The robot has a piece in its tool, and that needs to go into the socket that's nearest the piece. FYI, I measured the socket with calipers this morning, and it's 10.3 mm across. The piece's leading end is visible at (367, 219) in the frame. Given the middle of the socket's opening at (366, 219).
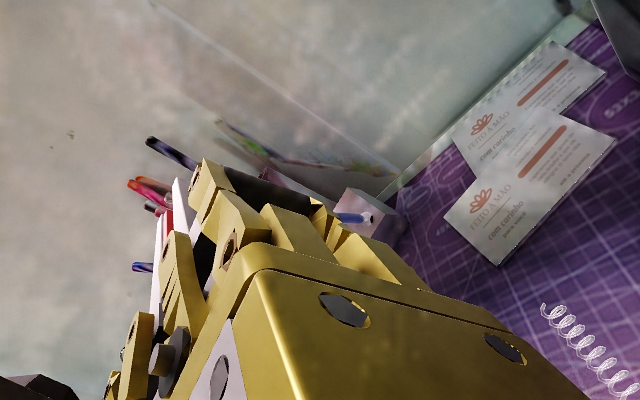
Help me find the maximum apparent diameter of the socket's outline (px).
15 px
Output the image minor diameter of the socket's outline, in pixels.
14 px
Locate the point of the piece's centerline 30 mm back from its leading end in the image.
(346, 218)
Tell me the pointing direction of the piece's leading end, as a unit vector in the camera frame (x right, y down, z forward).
[0.53, 0.06, 0.85]
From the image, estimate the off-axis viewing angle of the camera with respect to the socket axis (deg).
20.7°
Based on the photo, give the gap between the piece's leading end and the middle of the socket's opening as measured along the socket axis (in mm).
2.1 mm
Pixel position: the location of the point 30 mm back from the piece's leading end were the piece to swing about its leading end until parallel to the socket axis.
(350, 218)
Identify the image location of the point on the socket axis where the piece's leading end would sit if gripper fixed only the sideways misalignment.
(365, 219)
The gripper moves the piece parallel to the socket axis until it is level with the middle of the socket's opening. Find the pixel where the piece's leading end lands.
(368, 219)
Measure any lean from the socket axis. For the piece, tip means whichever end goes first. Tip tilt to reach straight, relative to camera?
5.1° away from the camera.
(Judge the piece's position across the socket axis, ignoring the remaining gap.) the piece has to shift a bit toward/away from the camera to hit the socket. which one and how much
away, 1.6 mm
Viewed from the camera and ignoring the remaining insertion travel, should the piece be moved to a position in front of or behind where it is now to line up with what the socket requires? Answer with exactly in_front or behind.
behind
